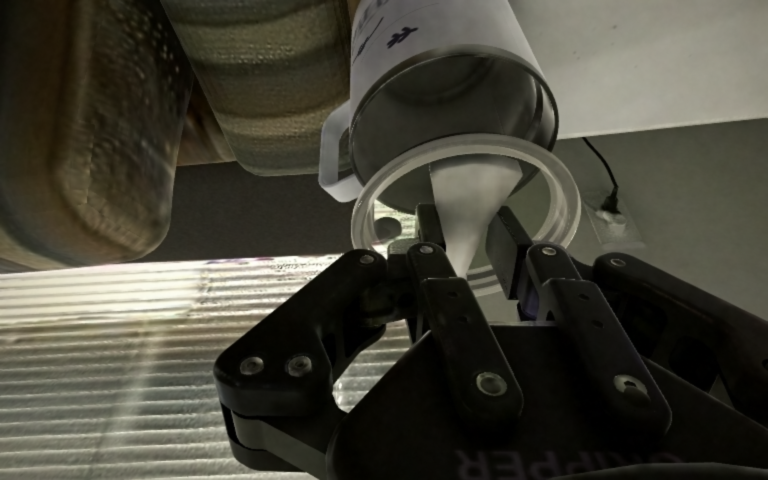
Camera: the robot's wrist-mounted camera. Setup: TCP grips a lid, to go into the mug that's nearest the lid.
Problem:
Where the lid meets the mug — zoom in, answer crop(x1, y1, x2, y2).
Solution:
crop(230, 0, 650, 420)
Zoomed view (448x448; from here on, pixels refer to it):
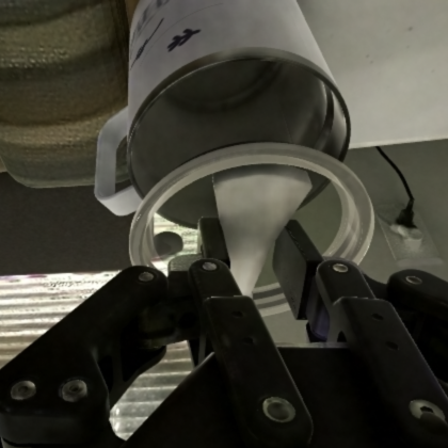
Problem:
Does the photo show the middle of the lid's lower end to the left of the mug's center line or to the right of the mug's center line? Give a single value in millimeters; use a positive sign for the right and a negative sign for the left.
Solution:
-1.9
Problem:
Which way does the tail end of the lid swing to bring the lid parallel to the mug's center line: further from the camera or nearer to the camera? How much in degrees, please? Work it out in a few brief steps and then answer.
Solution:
If it were straight, the lid would be seen about 51° from end-on
It's seen about 46° from end-on
Its tail end leans 51 - 46 = 5° nearer to the camera, so its leading end points further from the camera
Answer: Further, 5 degrees
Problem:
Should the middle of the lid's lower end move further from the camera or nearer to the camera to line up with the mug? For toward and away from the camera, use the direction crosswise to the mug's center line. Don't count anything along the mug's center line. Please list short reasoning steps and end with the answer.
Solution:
Leading end at (244, 231), mug at (236, 161)
Gap along the axis ≈ 25.2 mm
Pushed straight in, it lands at (236, 186)
Its miss has a component of 24.0 px further from the camera
Scale that way ≈ 1.75 px/mm
Offset = 24.0 / 1.75 = 13.7 mm
Answer: Nearer
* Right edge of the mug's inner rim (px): (347, 137)
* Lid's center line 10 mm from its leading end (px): (247, 250)
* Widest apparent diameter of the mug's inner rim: 220 px
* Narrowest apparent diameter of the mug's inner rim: 163 px
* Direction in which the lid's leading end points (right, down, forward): [0.00, -0.75, 0.67]
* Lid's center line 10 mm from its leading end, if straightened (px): (248, 251)
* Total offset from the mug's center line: 13.9 mm
